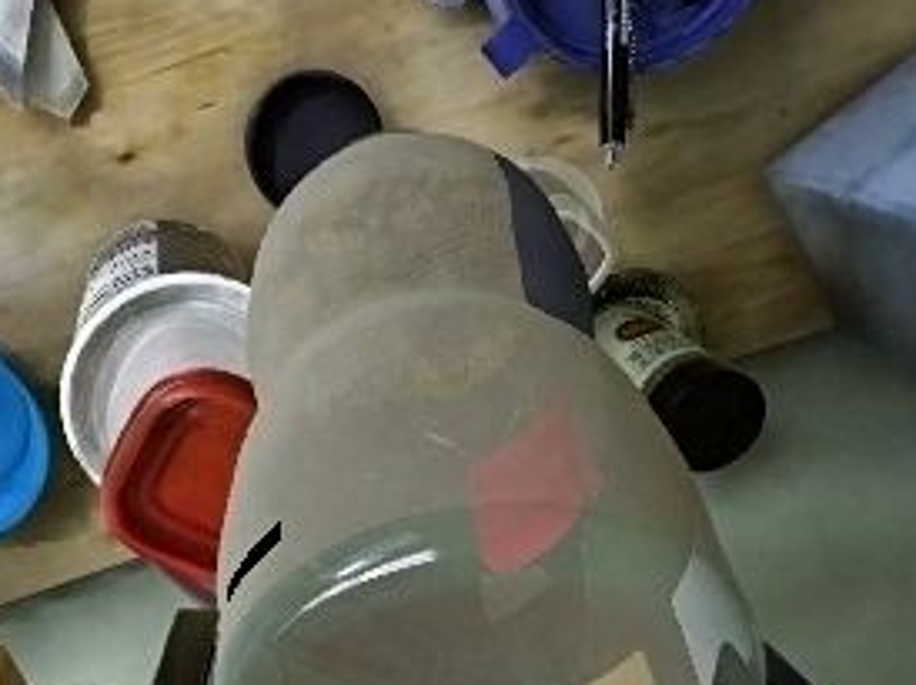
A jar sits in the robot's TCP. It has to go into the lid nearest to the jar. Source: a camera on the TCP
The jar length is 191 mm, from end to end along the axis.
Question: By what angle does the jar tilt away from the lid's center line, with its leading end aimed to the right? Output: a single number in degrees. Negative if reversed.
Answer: +8.1
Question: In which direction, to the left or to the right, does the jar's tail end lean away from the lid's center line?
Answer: Left
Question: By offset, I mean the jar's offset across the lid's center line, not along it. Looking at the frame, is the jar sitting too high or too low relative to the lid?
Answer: Too high
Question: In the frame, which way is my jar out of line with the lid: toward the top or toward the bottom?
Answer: top
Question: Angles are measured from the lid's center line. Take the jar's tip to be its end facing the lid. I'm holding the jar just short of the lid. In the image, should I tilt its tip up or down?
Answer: Down
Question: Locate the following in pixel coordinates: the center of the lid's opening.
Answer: (316, 148)
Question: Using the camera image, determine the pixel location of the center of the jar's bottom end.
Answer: (397, 230)
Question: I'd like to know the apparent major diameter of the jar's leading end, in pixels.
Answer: 199
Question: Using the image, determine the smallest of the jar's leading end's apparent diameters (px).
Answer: 186
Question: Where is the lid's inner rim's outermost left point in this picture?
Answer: (251, 150)
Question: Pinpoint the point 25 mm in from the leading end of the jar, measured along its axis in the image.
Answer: (403, 268)
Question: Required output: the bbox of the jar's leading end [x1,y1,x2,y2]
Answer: [300, 129, 496, 319]
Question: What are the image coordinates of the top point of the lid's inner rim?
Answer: (316, 75)
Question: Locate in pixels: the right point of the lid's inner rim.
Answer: (380, 147)
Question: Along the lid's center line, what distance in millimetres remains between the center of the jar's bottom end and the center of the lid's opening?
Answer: Can't tell exactly from nearly end-on: roughly 170 to 220 mm. A look from the side would help.
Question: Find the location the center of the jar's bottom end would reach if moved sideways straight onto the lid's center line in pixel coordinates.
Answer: (413, 243)
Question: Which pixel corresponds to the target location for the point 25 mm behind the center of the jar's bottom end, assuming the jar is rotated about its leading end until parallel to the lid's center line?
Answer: (417, 250)
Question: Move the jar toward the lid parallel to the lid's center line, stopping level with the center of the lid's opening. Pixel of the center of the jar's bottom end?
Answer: (305, 140)
